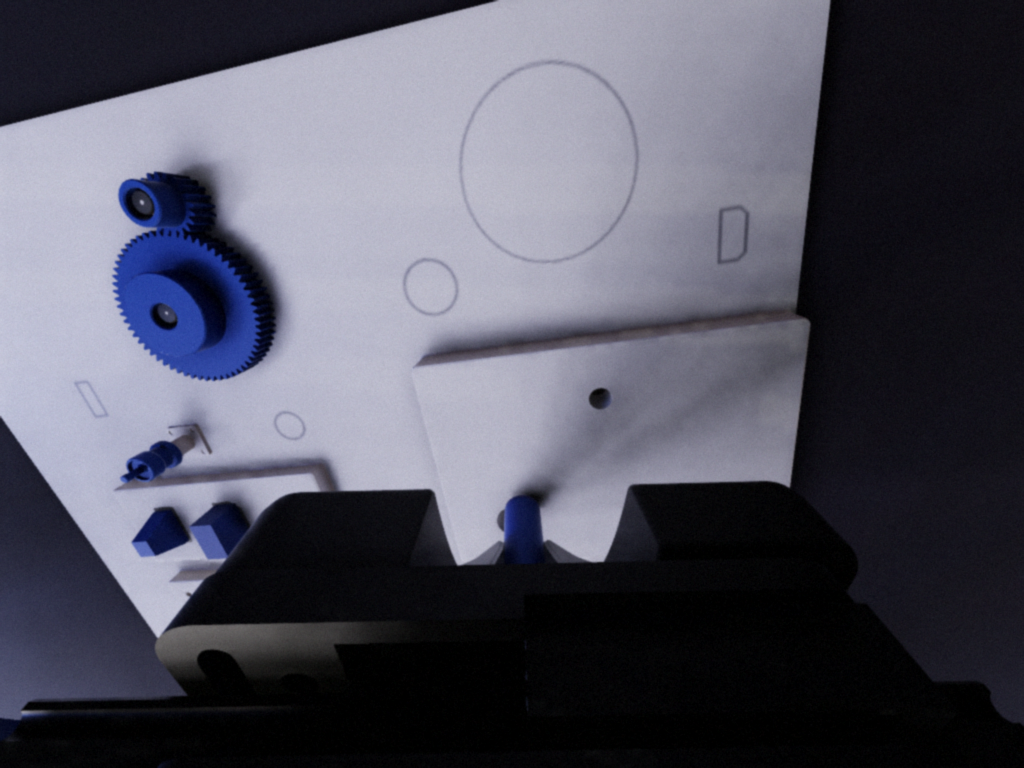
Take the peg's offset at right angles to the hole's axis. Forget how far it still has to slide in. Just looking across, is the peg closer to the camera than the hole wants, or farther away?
closer
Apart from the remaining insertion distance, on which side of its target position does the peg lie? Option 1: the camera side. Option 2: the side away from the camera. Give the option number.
1
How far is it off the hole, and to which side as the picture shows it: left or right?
3 mm to the right
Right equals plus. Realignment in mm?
-3 mm
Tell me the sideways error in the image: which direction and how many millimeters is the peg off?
Right, 3 mm
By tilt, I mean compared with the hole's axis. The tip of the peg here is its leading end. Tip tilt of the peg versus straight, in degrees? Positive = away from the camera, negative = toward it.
+3°
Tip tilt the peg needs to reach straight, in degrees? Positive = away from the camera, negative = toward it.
-3°
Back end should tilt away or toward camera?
away
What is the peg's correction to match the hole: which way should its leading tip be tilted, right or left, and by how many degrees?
Right, 5 degrees
